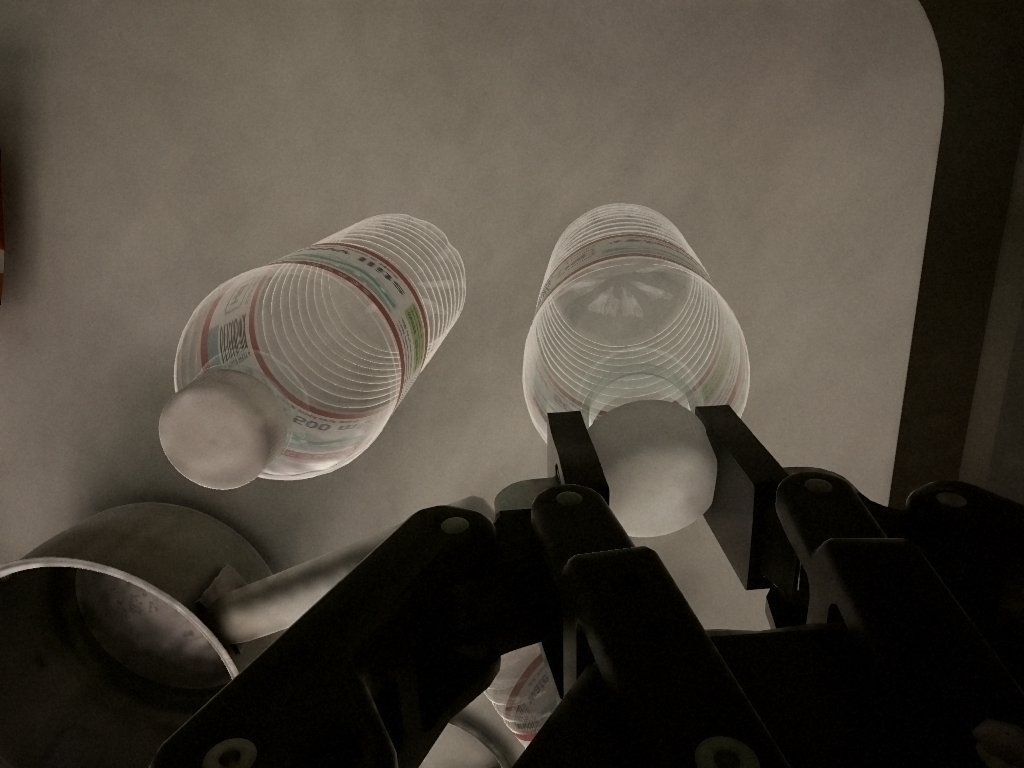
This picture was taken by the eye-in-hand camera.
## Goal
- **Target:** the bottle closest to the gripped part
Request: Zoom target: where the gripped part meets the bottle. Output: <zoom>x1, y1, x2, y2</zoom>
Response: <zoom>470, 230, 790, 550</zoom>
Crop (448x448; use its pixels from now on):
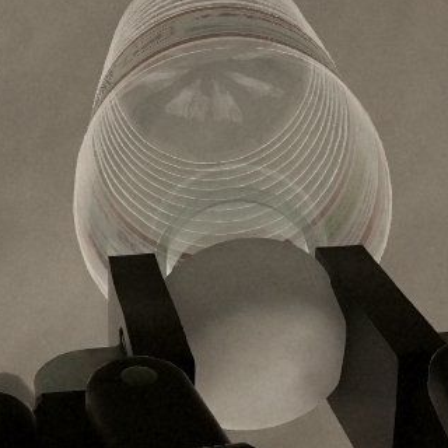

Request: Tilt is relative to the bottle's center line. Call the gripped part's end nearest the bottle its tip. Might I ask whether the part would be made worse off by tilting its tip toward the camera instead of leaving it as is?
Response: Yes

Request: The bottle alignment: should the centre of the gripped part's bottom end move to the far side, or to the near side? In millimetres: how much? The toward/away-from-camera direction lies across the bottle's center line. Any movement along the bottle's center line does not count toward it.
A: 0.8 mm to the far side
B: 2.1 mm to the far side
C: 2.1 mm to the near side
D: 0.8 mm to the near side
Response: B

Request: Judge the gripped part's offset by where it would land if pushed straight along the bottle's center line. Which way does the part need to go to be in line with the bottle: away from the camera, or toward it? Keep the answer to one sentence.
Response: It needs to go away from the camera.

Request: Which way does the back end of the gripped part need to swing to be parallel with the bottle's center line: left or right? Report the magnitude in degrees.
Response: 6° left
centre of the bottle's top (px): (238, 269)
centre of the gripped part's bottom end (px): (241, 314)
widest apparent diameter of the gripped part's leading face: 187 px
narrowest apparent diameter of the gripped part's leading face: 142 px
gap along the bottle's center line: 22.6 mm
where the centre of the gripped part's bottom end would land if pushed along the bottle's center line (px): (233, 258)
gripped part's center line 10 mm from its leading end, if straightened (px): (246, 343)
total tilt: 17°
